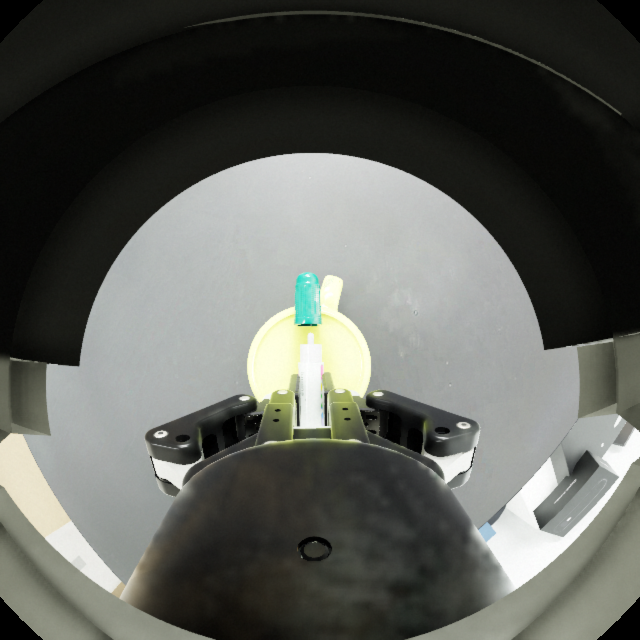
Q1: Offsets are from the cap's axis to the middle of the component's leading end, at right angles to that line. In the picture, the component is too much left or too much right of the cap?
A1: Too much right
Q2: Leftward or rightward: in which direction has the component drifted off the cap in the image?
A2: Rightward
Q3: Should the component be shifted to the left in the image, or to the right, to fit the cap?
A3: It should be shifted to the left.
